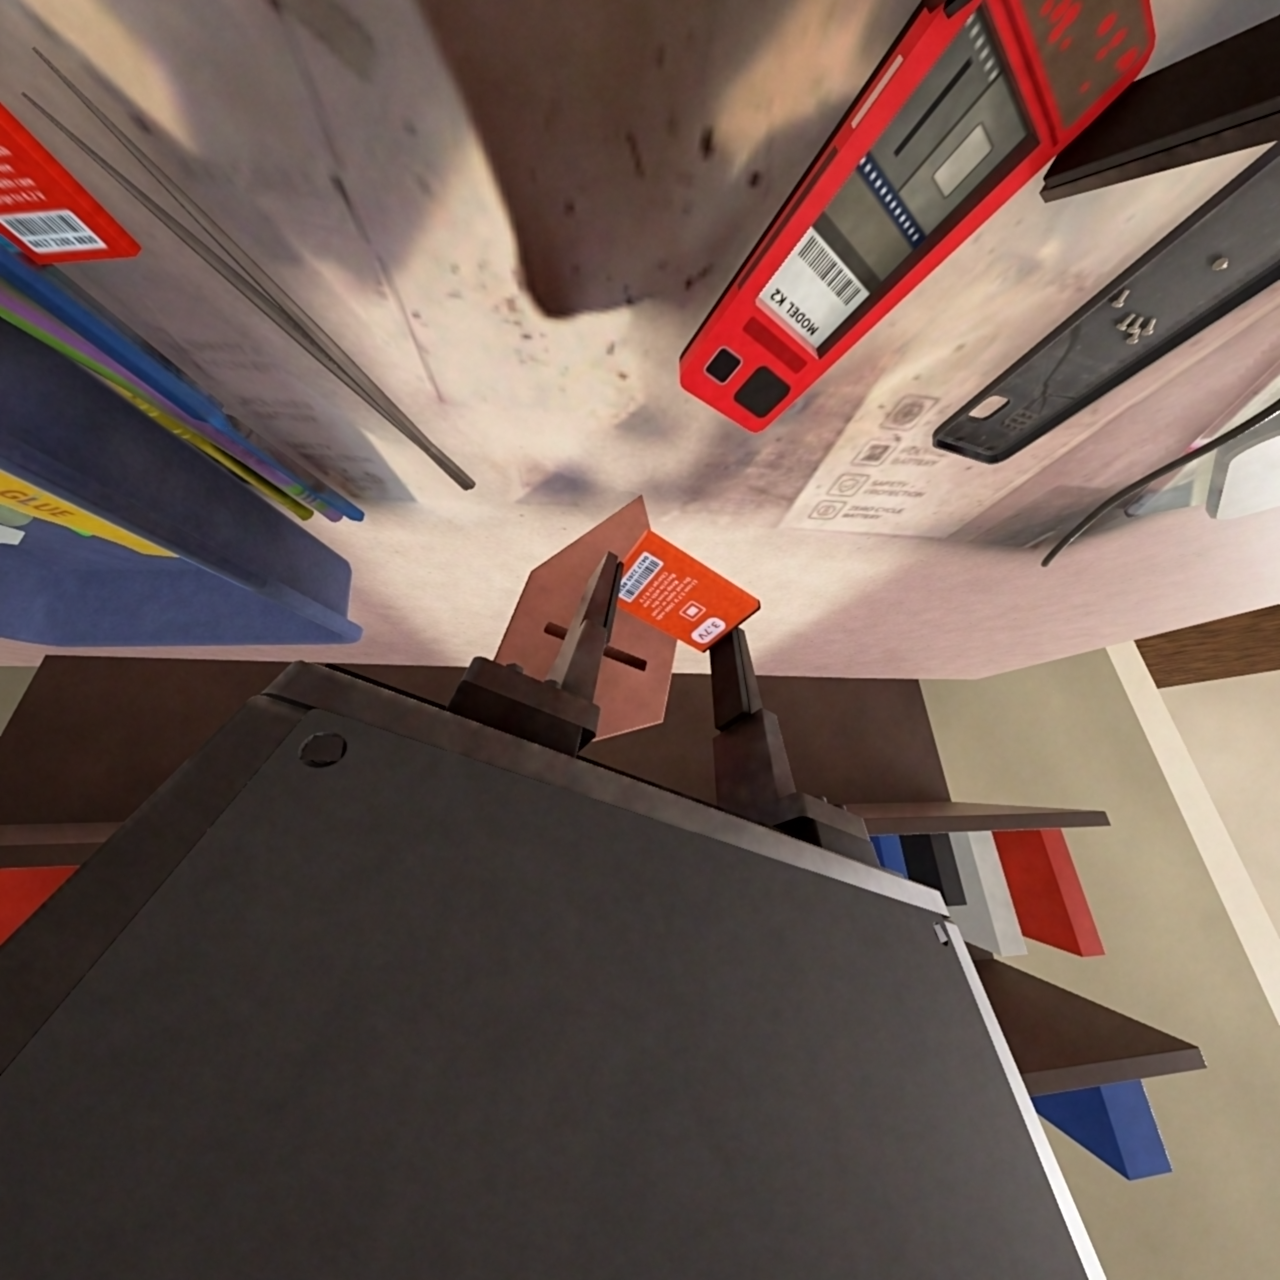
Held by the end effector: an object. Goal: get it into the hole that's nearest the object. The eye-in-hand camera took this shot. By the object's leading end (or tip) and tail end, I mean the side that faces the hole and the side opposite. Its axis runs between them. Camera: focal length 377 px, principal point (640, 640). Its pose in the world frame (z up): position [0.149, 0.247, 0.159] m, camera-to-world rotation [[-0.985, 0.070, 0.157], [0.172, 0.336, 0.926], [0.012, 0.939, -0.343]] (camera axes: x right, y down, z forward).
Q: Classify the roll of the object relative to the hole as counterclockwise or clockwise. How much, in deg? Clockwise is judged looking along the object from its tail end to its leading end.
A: Clockwise, 4°
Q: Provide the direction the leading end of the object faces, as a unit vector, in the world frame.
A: [0.66, 0.70, 0.26]
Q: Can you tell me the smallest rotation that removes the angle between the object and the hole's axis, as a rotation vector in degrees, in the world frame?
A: [-12, 9, 7]
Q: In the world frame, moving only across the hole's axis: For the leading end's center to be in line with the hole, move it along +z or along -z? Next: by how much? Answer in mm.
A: +z, 2.0 mm
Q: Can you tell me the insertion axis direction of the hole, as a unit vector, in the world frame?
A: [0.59, 0.81, 0.00]
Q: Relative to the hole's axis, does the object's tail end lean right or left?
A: Right
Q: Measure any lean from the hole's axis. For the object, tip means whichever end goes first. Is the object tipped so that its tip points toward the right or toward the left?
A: Its tip points toward the left.
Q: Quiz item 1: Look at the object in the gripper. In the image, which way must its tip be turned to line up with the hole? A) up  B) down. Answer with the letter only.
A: A
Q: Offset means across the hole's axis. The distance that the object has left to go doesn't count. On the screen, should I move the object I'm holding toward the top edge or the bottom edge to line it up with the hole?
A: bottom
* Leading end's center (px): (654, 622)
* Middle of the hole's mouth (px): (598, 647)
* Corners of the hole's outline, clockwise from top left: (547, 620), (647, 661), (645, 672), (542, 632)
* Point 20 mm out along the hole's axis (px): (614, 633)
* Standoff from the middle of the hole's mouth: 33.6 mm
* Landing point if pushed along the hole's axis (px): (622, 647)
